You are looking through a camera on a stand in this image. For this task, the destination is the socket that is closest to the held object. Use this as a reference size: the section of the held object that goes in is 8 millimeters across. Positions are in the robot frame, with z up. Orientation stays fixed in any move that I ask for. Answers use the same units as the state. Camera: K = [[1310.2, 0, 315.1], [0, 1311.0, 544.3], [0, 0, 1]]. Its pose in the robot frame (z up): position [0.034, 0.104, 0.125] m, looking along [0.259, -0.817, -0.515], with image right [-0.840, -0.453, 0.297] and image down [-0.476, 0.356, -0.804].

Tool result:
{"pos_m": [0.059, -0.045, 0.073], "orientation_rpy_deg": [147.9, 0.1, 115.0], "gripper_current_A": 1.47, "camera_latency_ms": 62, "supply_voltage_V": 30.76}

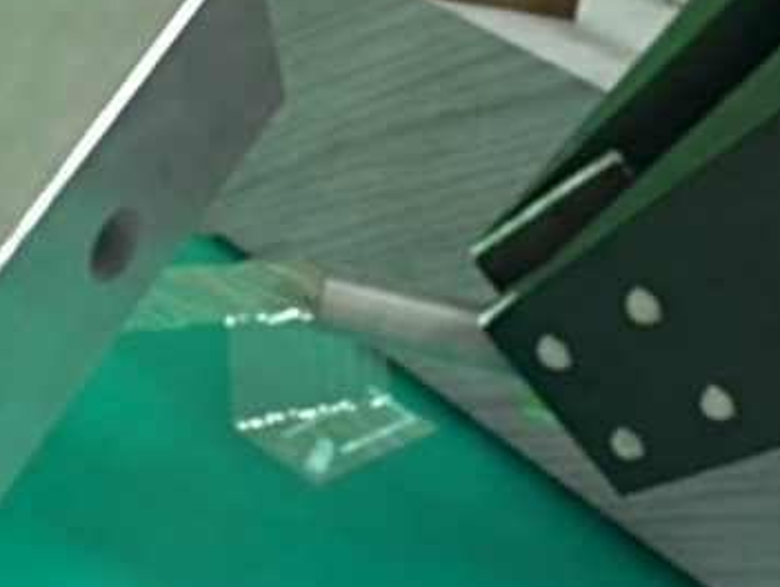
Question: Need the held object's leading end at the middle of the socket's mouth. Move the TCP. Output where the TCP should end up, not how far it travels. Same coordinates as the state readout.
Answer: [0.086, -0.043, 0.068]
